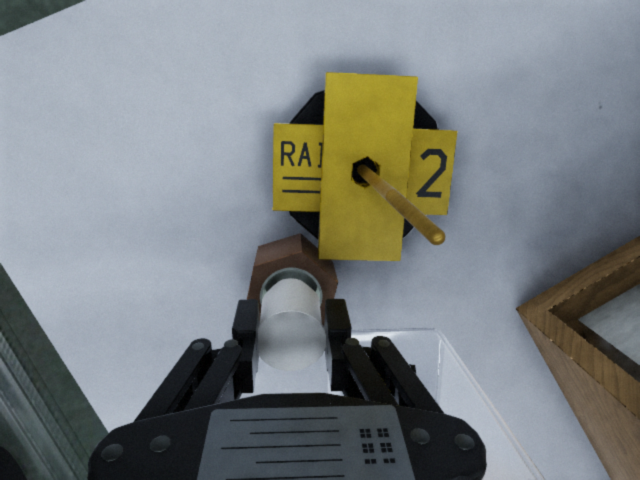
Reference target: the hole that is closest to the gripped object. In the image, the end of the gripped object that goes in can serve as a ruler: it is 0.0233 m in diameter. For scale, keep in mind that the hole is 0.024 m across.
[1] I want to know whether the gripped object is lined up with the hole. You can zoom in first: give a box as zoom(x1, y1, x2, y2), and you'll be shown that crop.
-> zoom(230, 230, 350, 350)
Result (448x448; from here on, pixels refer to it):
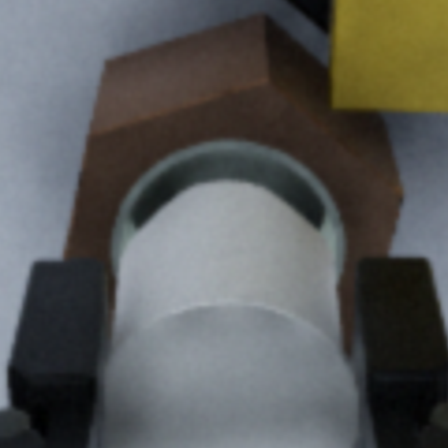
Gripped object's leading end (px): (227, 276)
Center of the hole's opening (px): (228, 250)
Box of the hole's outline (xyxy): [121, 149, 335, 347]
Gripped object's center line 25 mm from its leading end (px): (227, 411)
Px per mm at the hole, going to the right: 8.9
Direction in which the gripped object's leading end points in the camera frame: [-0.06, -0.39, 0.92]
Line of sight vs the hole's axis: 23.5°
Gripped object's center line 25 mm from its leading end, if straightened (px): (227, 385)
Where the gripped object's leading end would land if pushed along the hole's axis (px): (227, 253)
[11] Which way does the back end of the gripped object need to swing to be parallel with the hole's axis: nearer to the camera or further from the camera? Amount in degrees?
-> Nearer, 6.6°
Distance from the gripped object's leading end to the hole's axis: 0.5 mm
